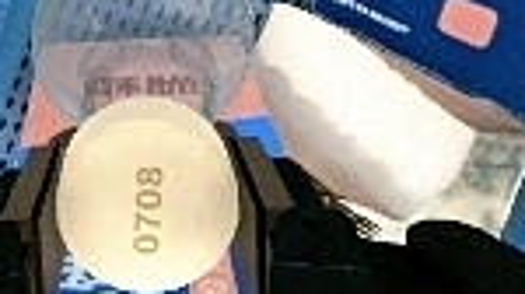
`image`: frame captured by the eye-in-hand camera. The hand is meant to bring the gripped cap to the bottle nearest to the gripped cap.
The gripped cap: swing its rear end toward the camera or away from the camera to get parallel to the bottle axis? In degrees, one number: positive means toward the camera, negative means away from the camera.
-13
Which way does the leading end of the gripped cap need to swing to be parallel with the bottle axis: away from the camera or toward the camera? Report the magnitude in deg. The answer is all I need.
toward, 13 degrees
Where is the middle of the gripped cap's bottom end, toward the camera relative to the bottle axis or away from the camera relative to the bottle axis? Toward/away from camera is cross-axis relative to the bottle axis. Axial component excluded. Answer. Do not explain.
away
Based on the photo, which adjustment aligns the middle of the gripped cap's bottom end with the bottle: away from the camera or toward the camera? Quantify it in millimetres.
toward, 9.6 mm
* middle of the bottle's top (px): (150, 117)
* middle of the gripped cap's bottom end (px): (146, 174)
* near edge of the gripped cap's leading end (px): (139, 94)
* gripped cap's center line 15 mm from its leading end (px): (147, 207)
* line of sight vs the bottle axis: 33 degrees
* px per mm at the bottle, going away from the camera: 3.9
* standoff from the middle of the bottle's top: 7.0 mm
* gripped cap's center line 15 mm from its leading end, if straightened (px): (149, 221)
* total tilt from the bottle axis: 13 degrees
